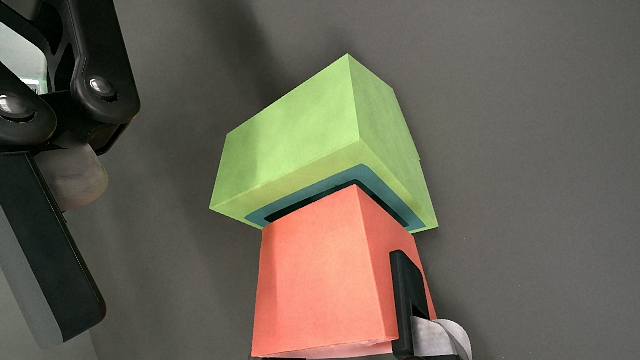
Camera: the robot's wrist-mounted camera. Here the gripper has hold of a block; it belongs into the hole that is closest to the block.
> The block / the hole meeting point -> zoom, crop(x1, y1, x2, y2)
crop(170, 30, 500, 360)
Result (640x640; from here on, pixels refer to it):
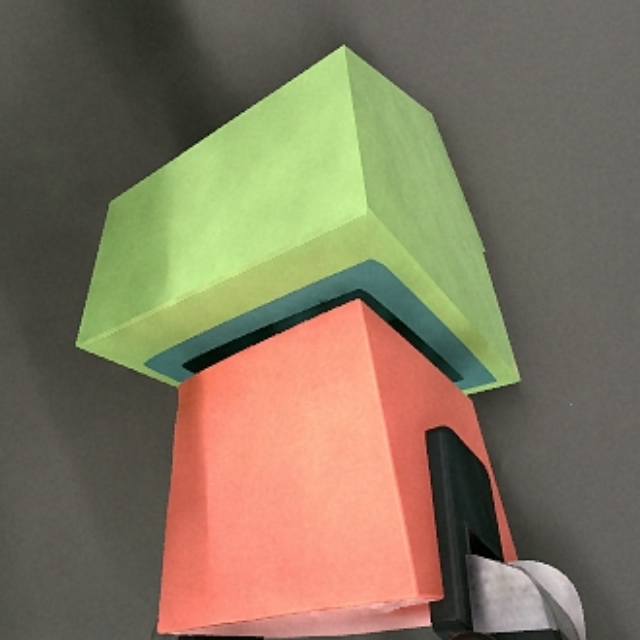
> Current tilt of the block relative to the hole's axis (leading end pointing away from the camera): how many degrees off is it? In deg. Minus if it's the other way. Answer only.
5
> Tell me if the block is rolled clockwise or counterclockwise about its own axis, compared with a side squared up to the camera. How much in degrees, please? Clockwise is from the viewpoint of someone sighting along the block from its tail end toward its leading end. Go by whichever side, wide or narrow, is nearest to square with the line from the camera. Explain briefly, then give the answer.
Across its leading end, its midline runs from (244, 419) to (425, 355)
Square to the camera, that would run from (218, 397) to (435, 384)
So it's rolled about 32° counterclockwise
Answer: counterclockwise, 32 deg
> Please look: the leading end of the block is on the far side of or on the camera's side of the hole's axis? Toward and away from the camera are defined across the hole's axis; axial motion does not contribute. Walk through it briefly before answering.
Leading end at (326, 390), hole at (324, 371)
Gap along the axis ≈ 7.7 mm
Pushed straight in, it lands at (324, 365)
Its miss has a component of 5.6 px towards the camera
Scale that way ≈ 1.41 px/mm
Offset = 5.6 / 1.41 = 4.0 mm
Answer: camera's side
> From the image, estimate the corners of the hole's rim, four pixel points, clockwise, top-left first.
(168, 363), (363, 286), (466, 379), (301, 422)
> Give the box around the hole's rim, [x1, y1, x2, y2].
[168, 286, 466, 422]
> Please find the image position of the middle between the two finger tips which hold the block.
(331, 460)
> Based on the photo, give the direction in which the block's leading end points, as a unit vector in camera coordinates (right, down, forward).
[-0.02, -0.79, 0.62]
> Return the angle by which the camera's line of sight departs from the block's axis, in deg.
63 deg
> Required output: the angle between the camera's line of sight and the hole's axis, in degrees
66 deg
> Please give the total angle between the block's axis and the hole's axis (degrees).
5 deg
